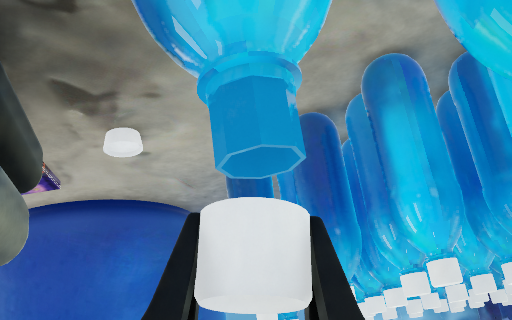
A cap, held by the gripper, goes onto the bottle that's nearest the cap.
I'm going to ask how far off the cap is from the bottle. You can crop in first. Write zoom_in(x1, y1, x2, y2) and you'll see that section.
zoom_in(120, 80, 360, 320)
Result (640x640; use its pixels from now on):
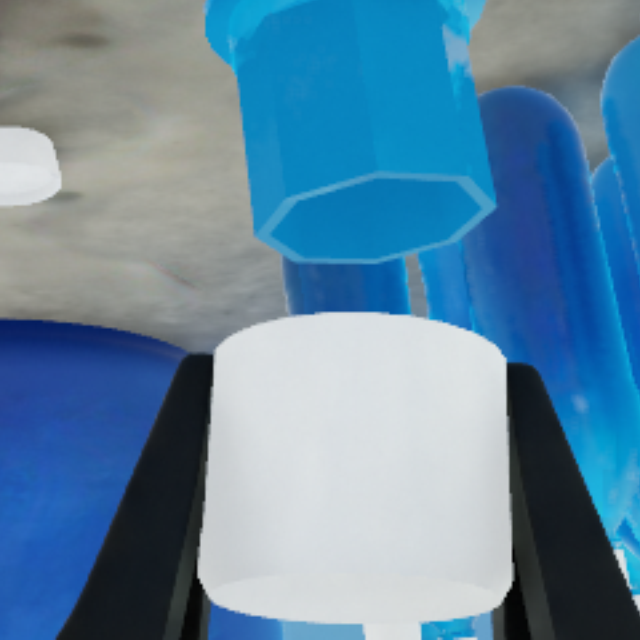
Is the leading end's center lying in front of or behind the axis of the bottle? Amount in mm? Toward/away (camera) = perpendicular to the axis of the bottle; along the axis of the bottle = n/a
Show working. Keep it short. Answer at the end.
Leading end at x=359, y=366, bottle at x=376, y=221
Gap along the axis ≈ 13.4 mm
Pushed straight on, it lands at x=343, y=248
Its miss has a component of 22.0 px away from the viewer
Scale that way ≈ 3.39 px/mm
Offset = 22.0 / 3.39 = 6.5 mm
=> Behind, 6.5 mm
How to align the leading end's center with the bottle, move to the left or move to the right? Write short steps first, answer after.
Leading end at x=359, y=366, bottle at x=376, y=221
Gap along the axis ≈ 13.4 mm
Pushed straight on, it lands at x=343, y=248
Its miss has a component of 36.7 px to the left
Scale that way ≈ 9.35 px/mm
Offset = 36.7 / 9.35 = 3.9 mm
=> Right
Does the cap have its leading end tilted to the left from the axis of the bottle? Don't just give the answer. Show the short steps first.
Leading end at x=359, y=366
20 mm back along its center line: x=355, y=559
If it were straight, that would be at x=385, y=559
The difference has a component of 29.1 px to the left
At about 10.09 px/mm, that's 29.1 / 10.09 = 2.9 mm
Its tail end leans asin(2.9 / 20) = 8° that way, so its leading end points to the right
=> No
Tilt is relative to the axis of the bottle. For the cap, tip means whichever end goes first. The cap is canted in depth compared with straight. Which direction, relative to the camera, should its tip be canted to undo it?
Toward the camera
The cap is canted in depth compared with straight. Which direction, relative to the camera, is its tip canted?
Away from the camera
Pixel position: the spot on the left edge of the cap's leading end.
x=214, y=367
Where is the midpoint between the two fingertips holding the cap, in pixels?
x=358, y=381
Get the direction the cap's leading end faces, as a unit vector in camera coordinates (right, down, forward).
[0.02, -0.90, 0.44]
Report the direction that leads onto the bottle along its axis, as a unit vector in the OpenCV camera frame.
[-0.13, -0.92, 0.38]
